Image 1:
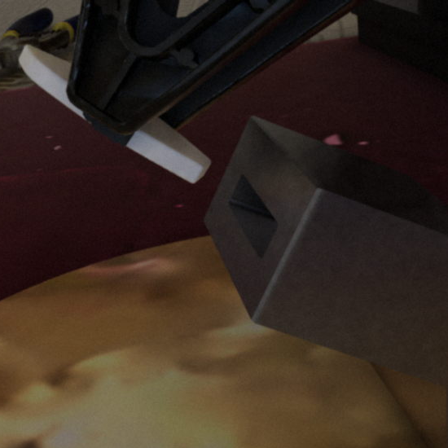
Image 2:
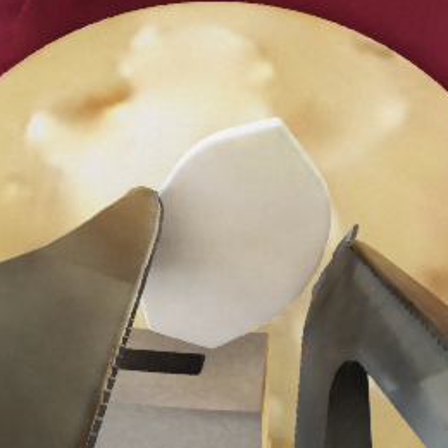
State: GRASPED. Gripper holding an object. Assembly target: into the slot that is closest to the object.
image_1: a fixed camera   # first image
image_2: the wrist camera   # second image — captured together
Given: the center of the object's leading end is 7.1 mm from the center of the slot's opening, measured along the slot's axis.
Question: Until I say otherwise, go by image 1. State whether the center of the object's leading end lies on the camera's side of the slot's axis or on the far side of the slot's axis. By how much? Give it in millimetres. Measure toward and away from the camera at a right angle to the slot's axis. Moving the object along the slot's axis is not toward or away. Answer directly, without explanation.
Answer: Far side, 10 mm
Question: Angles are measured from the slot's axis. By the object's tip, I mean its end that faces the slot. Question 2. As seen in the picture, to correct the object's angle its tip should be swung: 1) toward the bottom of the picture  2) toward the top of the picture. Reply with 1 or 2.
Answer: 2
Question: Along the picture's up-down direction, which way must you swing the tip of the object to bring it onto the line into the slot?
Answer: Upward
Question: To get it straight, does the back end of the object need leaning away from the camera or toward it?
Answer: Toward the camera
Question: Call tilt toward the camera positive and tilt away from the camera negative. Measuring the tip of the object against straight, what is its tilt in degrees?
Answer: +24°
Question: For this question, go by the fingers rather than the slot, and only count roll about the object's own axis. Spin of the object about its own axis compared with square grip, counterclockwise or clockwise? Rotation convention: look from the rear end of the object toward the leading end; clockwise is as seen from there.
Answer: Clockwise
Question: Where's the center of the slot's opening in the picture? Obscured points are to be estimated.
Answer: [250, 213]
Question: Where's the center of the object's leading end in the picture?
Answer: [205, 174]
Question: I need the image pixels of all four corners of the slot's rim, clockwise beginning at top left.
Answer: [242, 172], [279, 224], [260, 261], [227, 204]
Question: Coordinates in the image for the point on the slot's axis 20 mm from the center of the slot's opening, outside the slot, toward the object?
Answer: [142, 174]
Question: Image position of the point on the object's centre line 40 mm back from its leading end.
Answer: [30, 56]
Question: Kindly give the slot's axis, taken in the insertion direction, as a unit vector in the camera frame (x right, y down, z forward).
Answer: [0.94, 0.30, 0.18]
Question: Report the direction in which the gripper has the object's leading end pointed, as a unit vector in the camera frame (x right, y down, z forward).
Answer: [0.79, 0.58, -0.18]
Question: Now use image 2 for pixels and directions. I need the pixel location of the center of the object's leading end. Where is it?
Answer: [179, 335]
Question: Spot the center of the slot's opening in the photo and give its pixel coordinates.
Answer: [125, 358]
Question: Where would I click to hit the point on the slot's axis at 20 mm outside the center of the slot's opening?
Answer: [111, 262]
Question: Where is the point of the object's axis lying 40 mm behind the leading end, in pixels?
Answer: [284, 133]
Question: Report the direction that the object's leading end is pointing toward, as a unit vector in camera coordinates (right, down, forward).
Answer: [-0.32, 0.85, 0.42]
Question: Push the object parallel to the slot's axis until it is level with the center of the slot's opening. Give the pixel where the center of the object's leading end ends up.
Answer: [182, 367]
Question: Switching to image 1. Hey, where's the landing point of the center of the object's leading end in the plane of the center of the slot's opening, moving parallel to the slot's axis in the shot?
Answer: [241, 187]
